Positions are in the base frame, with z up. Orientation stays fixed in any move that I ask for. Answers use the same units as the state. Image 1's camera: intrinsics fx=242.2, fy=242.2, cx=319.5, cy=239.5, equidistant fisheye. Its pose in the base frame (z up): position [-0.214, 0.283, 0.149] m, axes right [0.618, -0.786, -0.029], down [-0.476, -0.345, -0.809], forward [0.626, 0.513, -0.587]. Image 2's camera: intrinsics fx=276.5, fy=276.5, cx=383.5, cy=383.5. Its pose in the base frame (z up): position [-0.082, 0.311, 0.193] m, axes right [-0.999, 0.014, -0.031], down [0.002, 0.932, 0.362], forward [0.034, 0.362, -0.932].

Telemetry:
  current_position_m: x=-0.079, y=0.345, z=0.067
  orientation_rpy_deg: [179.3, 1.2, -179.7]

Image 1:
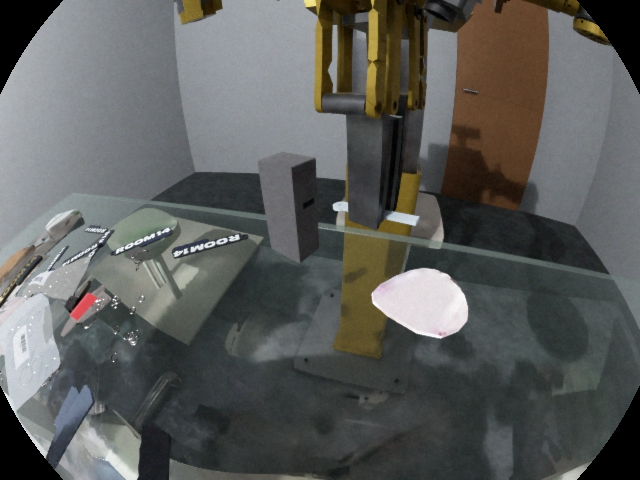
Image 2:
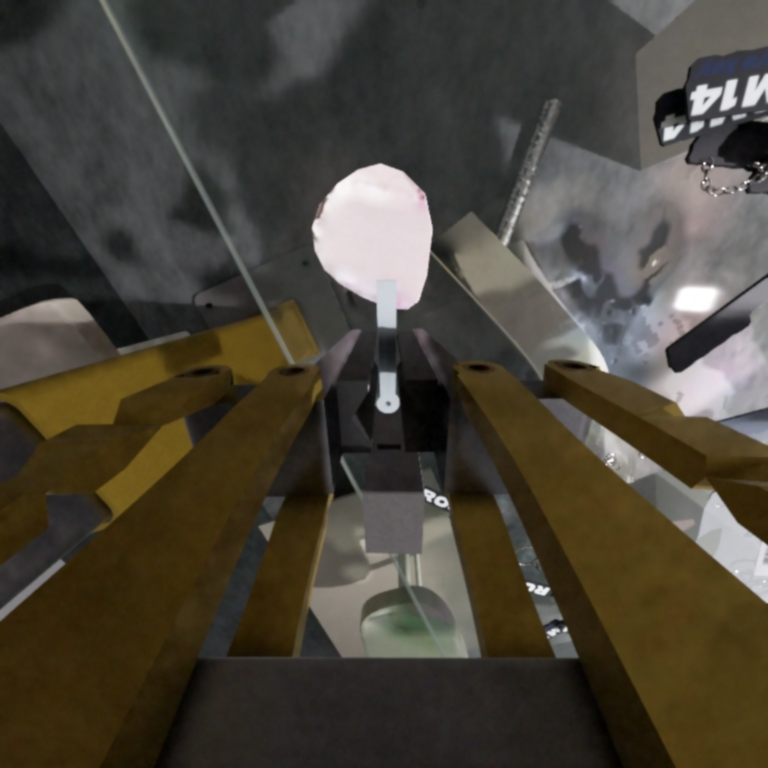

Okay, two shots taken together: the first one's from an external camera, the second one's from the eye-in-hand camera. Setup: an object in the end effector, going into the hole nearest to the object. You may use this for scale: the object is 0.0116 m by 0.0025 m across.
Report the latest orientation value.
[179.3, 1.2, -179.7]
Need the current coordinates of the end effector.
x=-0.079, y=0.345, z=0.067
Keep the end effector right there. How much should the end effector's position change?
x=0.000, y=0.000, z=0.000
